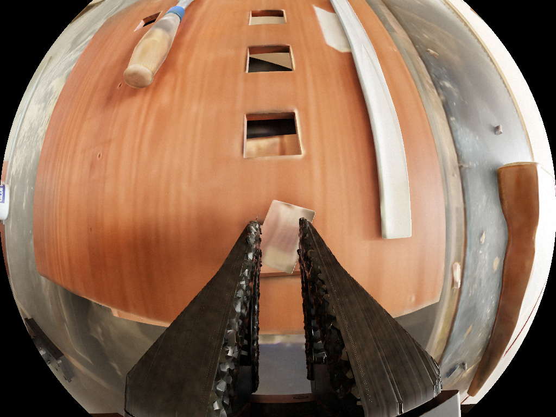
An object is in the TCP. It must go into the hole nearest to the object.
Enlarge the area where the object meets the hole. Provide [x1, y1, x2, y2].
[210, 160, 370, 320]
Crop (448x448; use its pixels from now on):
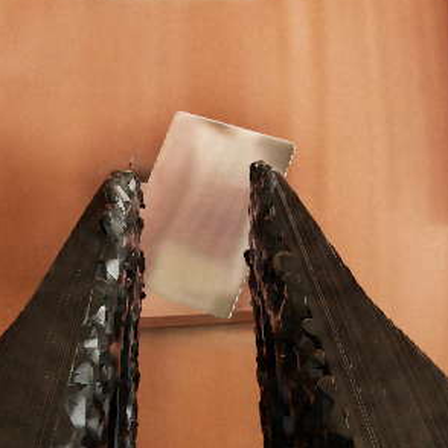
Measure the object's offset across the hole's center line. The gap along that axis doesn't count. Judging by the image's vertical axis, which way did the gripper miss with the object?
Up
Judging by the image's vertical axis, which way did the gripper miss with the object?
Up
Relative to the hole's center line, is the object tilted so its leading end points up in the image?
Yes
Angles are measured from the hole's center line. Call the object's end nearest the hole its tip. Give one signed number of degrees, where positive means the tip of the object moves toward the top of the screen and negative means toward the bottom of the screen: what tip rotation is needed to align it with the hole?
-7
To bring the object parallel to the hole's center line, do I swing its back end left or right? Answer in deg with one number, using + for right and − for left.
+1
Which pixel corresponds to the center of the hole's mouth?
(183, 254)
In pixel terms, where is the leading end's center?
(201, 208)
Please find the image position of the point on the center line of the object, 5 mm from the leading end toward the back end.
(201, 214)
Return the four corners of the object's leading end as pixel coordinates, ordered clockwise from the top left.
(173, 100), (290, 142), (226, 308), (114, 270)
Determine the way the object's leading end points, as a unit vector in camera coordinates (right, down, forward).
[0.01, -0.06, 1.00]
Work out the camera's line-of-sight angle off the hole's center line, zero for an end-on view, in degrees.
9°
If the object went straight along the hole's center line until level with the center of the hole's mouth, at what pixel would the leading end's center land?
(199, 204)
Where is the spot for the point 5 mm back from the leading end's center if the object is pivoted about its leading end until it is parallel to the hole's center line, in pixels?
(201, 210)
